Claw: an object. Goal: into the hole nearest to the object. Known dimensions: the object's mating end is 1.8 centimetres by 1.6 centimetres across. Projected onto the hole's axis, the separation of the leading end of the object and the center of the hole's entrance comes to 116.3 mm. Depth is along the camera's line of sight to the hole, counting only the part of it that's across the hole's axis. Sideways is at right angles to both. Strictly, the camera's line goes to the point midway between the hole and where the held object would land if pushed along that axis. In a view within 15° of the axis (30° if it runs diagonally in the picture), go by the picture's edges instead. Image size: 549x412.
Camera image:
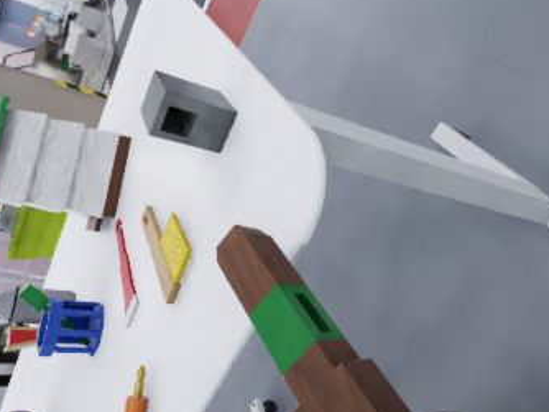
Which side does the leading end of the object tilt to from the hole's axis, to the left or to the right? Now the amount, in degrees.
Left, 5°

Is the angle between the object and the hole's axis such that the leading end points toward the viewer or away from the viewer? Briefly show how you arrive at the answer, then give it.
If it were straight, the object would be seen about 42° from end-on
It's seen about 58° from end-on
Its rear end leans 58 - 42 = 16° away from the viewer, so its leading end points toward the viewer
So: Toward

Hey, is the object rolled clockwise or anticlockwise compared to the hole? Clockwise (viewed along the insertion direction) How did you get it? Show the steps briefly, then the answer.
Across its leading end, its midline runs from x=227, y=250 to x=247, y=225
Matched to the hole, that would run from x=230, y=250 to x=245, y=225
So it's rolled about 12° clockwise
So: Clockwise

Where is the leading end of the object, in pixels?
x=237, y=238

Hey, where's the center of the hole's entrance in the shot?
x=179, y=122

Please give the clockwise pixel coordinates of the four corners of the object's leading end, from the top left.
x=234, y=222, x=260, y=228, x=240, y=252, x=213, y=248

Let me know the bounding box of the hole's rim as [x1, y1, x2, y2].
[160, 105, 197, 137]

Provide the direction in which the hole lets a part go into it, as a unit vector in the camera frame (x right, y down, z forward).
[-0.32, -0.43, 0.84]

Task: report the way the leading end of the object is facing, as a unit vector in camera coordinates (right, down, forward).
[-0.48, -0.58, 0.66]

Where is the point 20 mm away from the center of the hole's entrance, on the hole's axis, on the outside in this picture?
x=185, y=135

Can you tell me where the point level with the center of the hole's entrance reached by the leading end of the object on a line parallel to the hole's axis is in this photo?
x=178, y=122

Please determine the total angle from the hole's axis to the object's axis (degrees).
16°
